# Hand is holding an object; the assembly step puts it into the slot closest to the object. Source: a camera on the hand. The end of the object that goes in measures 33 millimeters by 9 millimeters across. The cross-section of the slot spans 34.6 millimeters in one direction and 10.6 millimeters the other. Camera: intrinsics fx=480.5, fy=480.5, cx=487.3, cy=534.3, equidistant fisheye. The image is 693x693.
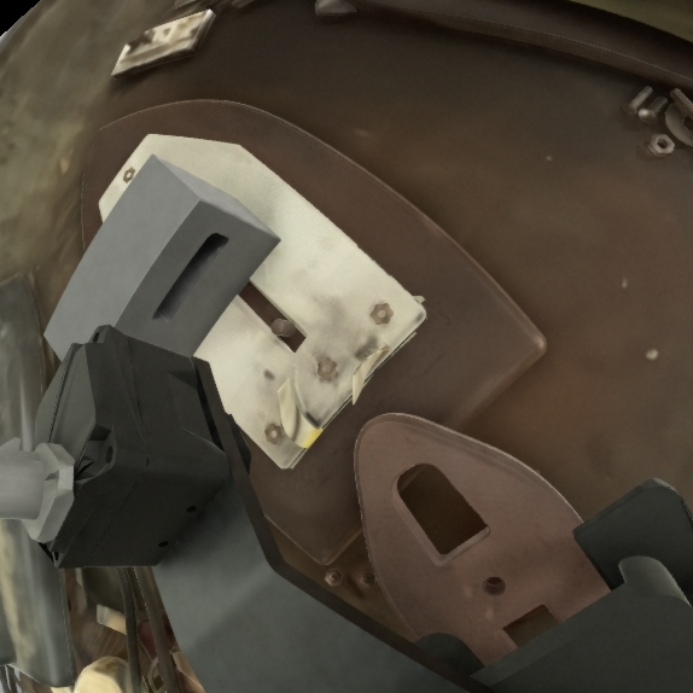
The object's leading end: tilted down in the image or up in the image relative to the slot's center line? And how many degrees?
7.4 degrees up
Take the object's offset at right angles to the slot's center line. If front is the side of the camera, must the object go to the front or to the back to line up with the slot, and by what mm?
To the front, 18.7 mm.
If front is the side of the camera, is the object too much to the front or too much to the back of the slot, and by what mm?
Too much to the back, 18.7 mm.
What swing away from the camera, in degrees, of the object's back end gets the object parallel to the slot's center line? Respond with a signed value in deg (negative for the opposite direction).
-4.0
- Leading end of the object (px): [369, 420]
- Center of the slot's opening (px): [188, 279]
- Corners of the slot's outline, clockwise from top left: [212, 231], [230, 238], [169, 322], [149, 321]
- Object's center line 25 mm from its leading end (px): [416, 481]
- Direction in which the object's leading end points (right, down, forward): [-0.58, -0.77, -0.26]
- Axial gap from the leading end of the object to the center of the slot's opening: 74.4 mm
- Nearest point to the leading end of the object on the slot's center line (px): [341, 436]
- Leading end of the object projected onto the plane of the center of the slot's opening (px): [229, 278]
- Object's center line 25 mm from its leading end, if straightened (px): [424, 475]
